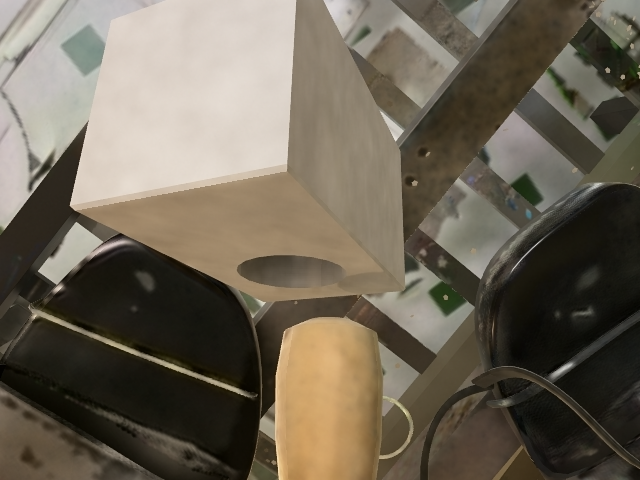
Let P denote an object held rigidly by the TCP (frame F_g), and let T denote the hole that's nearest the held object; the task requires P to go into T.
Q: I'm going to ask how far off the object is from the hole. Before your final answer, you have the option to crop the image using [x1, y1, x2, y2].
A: [170, 100, 540, 470]
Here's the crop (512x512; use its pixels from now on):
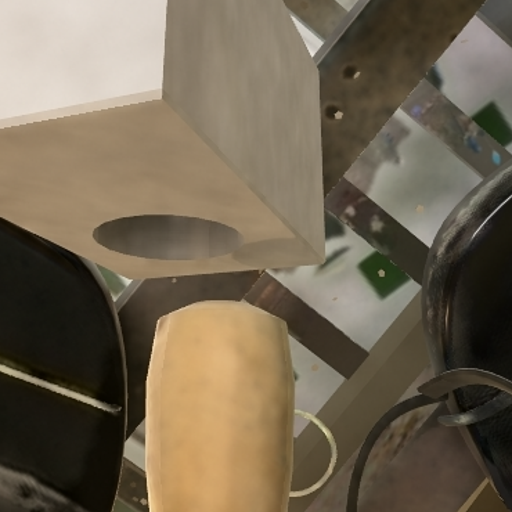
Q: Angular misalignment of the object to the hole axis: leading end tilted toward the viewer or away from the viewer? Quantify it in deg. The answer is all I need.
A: 0°
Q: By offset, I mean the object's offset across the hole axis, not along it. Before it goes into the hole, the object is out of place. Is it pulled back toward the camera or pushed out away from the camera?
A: Pushed out
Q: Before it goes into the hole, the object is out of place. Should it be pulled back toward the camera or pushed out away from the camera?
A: Pulled back
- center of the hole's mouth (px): [168, 239]
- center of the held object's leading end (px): [222, 307]
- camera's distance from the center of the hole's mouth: 11.1 cm
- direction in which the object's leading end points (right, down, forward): [0.03, -0.93, 0.36]
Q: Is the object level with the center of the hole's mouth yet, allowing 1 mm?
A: no
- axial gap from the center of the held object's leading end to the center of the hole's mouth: 10 mm
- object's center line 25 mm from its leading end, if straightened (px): [219, 479]
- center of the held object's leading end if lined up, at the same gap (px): [165, 302]
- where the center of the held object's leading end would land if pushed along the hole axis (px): [223, 245]
